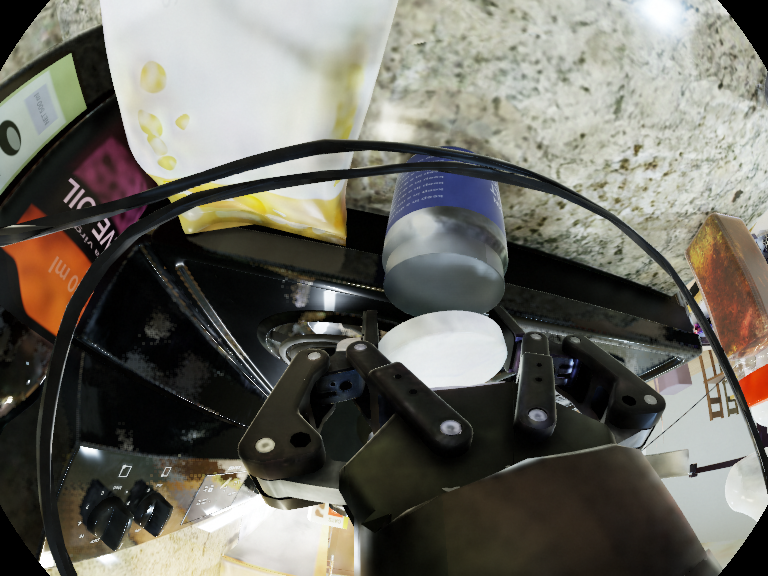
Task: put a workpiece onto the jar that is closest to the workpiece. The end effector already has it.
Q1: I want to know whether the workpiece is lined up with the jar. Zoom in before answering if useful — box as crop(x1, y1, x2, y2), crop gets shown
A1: crop(350, 210, 560, 420)
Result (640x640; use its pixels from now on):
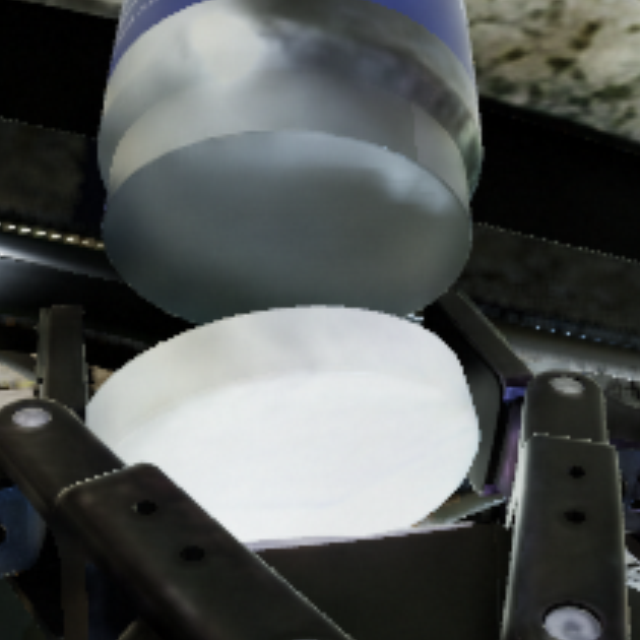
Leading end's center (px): [274, 433]
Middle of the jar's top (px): [286, 254]
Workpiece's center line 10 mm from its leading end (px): [283, 485]
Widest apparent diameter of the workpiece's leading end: 392 px
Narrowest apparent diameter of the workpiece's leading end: 210 px
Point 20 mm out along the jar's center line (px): [281, 370]
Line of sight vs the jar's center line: 57°
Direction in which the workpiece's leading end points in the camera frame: [-0.04, -0.71, 0.70]
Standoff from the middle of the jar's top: 20.6 mm
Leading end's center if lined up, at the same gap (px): [281, 374]
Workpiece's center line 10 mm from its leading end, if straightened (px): [270, 490]
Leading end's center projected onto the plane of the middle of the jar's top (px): [280, 325]
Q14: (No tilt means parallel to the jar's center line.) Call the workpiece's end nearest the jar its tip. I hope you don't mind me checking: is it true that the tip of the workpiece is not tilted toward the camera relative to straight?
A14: Yes
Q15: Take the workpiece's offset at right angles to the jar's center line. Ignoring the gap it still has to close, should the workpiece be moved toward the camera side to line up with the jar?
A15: Yes
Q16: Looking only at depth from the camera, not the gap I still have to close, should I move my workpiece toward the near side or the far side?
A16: Toward the near side.
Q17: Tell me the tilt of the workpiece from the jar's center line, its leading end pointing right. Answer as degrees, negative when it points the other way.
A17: -12
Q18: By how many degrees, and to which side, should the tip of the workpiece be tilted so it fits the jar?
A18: 12° to the right
